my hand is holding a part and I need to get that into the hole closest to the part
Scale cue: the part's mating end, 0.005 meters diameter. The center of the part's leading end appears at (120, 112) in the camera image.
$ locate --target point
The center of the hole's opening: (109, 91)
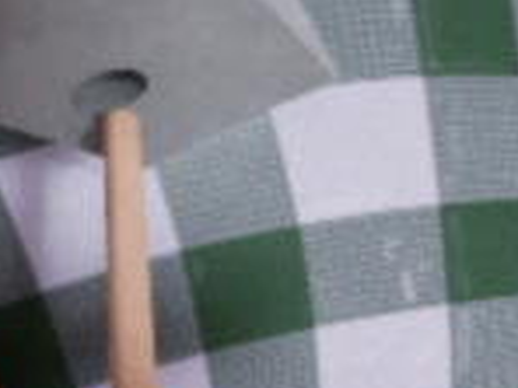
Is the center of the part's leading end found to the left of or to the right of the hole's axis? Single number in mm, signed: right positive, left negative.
0.3
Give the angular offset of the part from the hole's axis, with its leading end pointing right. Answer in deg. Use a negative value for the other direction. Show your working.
Leading end at (120, 112)
30 mm back along its center line: (131, 334)
If it were straight, that would be at (192, 320)
The difference has a component of 63.9 px left
At about 8.57 px/mm, that's 63.9 / 8.57 = 7.5 mm
Its tail end leans asin(7.5 / 30) = 14° that way, so its leading end points right
Final answer: 14
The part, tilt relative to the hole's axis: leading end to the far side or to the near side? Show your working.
If it were straight, the part would be seen about 58° from end-on
It's seen about 63° from end-on
Its tail end leans 63 - 58 = 5° to the far side, so its leading end points to the near side
Final answer: Near side
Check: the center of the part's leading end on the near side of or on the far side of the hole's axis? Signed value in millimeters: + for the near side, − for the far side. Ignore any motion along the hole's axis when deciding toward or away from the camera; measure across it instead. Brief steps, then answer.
Leading end at (120, 112), hole at (109, 91)
Gap along the axis ≈ 2.5 mm
Pushed straight in, it lands at (114, 98)
Its miss has a component of 8.0 px to the far side
Scale that way ≈ 4.04 px/mm
Offset = 8.0 / 4.04 = 2.0 mm
Final answer: -2.0
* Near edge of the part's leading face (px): (117, 105)
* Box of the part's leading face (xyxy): [102, 105, 138, 119]
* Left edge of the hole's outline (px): (71, 104)
